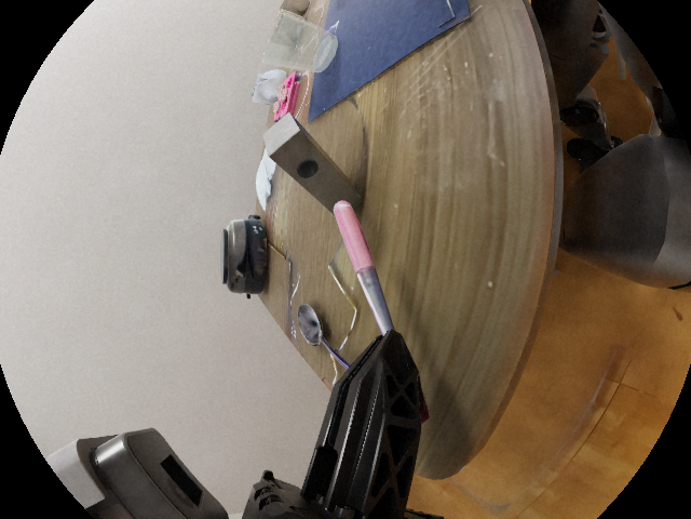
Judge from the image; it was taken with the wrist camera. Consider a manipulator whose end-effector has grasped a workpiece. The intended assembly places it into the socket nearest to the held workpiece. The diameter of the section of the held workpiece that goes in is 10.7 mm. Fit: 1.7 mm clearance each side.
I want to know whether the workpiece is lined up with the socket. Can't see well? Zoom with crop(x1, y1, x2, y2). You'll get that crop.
crop(260, 130, 400, 270)
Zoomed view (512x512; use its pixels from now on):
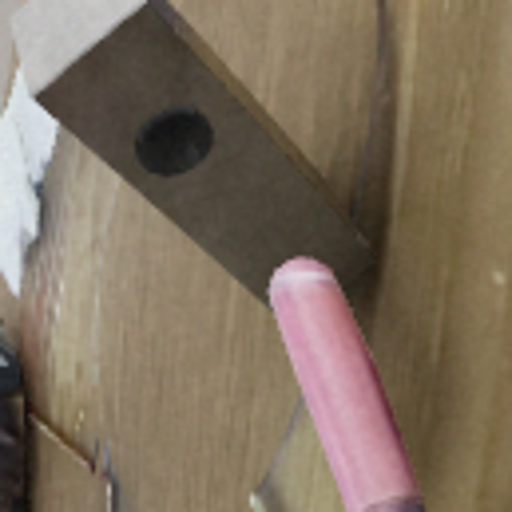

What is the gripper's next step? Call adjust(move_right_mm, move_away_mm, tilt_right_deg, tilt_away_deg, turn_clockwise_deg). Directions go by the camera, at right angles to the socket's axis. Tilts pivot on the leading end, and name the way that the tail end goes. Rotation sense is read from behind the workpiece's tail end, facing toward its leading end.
adjust(-7.8, -8.9, 6, -8, 0)
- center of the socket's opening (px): (174, 142)
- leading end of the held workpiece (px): (294, 268)
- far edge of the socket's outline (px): (189, 170)
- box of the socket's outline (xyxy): [134, 107, 213, 175]
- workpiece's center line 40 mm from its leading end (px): (379, 492)
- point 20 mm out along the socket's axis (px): (204, 204)
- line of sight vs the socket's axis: 33.8 degrees
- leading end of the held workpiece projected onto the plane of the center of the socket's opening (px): (232, 157)
